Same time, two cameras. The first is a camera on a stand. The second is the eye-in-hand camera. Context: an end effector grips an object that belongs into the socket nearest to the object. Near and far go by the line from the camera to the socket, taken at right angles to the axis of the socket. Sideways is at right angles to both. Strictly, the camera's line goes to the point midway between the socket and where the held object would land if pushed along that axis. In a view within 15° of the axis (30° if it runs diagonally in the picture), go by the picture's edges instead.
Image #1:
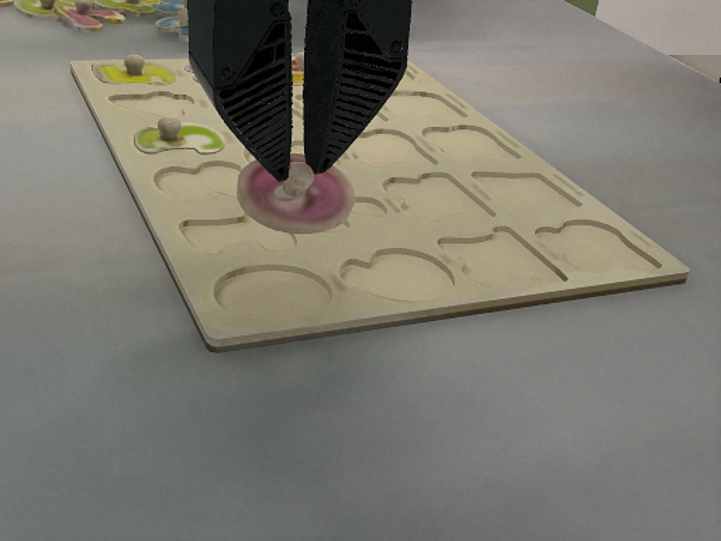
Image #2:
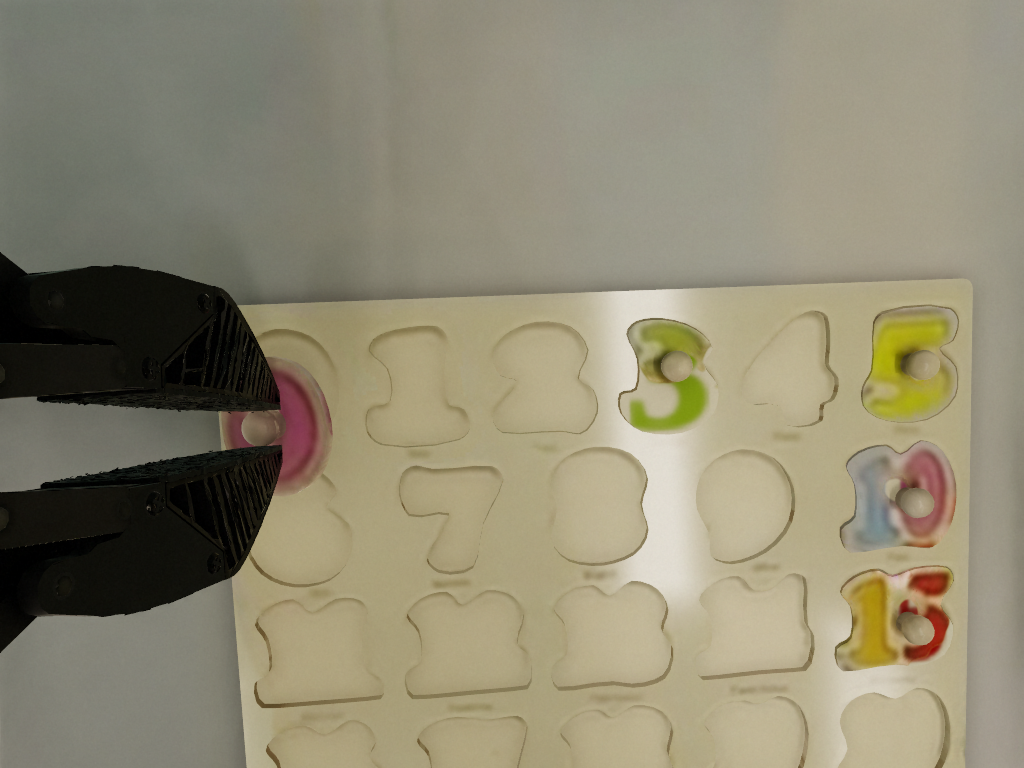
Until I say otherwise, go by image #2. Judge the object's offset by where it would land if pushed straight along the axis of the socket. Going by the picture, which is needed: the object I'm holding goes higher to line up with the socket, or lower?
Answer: higher
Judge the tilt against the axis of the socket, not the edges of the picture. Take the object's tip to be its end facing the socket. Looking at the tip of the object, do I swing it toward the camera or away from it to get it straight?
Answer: Away
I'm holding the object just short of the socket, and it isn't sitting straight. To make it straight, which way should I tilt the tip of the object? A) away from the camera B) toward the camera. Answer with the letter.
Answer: A
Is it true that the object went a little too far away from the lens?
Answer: No
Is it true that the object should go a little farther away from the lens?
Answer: Yes
